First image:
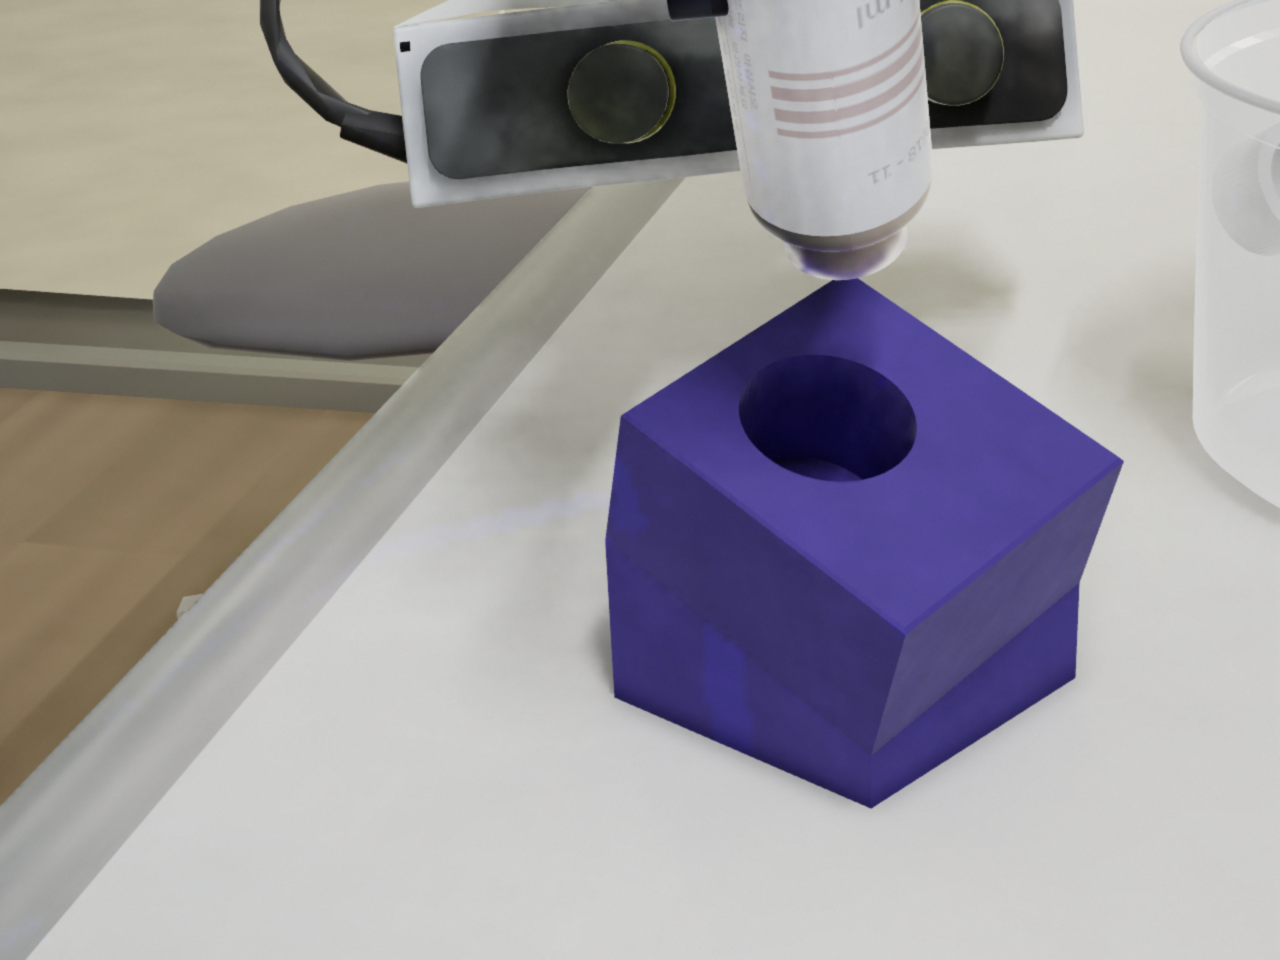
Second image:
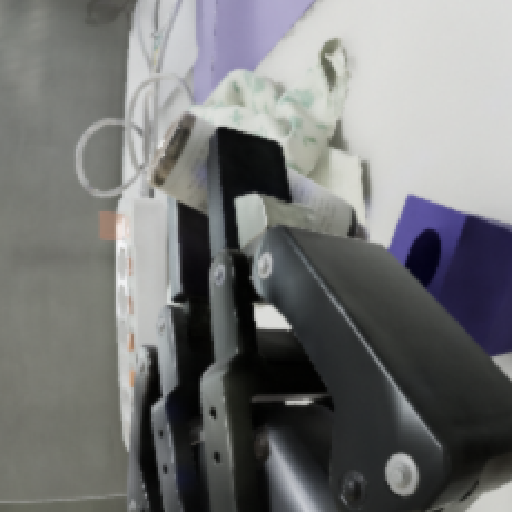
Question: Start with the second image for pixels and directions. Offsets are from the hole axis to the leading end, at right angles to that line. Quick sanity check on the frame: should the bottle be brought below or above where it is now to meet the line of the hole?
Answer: Above

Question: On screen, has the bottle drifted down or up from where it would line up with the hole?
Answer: Down

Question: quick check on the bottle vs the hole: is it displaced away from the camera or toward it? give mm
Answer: toward the camera, 4 mm

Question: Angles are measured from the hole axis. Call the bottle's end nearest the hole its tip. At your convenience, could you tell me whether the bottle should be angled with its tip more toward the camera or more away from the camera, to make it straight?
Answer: Toward

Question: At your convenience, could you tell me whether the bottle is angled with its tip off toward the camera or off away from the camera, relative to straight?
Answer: Away

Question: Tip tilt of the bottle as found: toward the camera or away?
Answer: As found, the tip is tilted 11.5° away from the camera.

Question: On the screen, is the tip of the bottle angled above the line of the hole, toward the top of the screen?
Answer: No

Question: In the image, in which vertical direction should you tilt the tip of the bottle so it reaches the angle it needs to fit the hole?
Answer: Up

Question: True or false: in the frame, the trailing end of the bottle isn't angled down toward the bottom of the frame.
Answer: True
